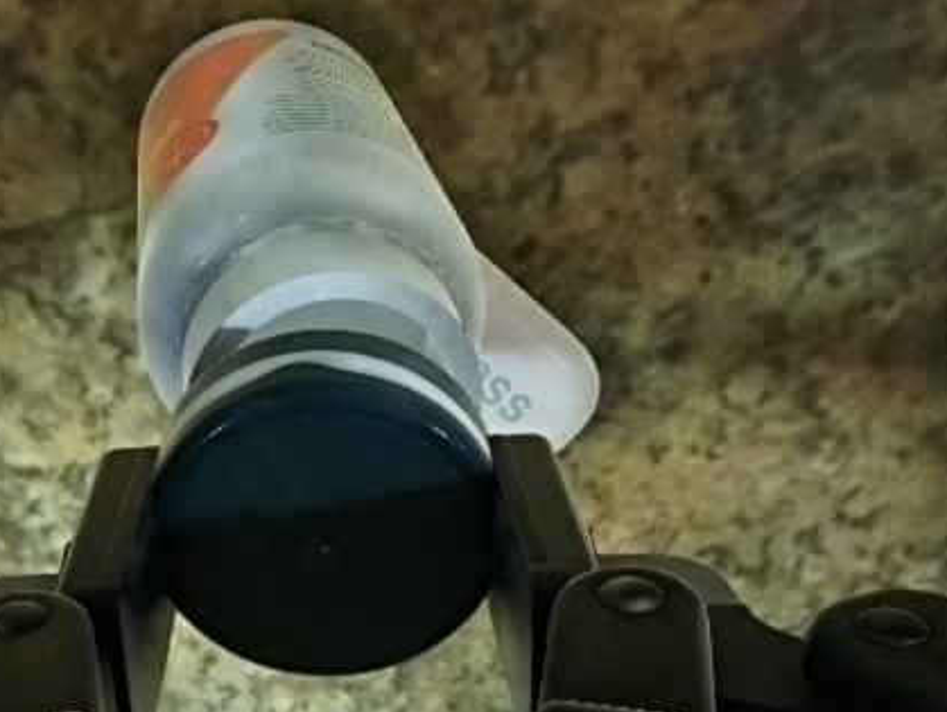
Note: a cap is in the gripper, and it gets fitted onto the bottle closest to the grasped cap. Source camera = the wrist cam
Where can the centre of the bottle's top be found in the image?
(335, 408)
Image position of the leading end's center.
(324, 475)
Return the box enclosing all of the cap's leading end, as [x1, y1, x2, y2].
[158, 326, 493, 606]
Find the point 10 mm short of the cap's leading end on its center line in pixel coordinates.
(324, 524)
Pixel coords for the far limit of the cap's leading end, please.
(353, 604)
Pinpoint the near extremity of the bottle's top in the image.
(306, 275)
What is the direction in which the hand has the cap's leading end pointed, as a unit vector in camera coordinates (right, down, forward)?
[0.06, -0.50, 0.87]
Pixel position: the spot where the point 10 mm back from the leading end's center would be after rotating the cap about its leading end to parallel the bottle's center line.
(334, 525)
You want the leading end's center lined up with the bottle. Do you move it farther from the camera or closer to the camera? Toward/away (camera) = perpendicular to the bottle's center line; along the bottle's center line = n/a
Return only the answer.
closer
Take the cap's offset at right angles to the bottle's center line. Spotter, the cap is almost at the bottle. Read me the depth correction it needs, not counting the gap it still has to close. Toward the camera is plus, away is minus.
+2.3 mm
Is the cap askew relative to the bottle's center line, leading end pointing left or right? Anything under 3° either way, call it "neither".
right
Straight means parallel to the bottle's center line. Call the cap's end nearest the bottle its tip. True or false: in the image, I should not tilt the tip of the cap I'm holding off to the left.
False
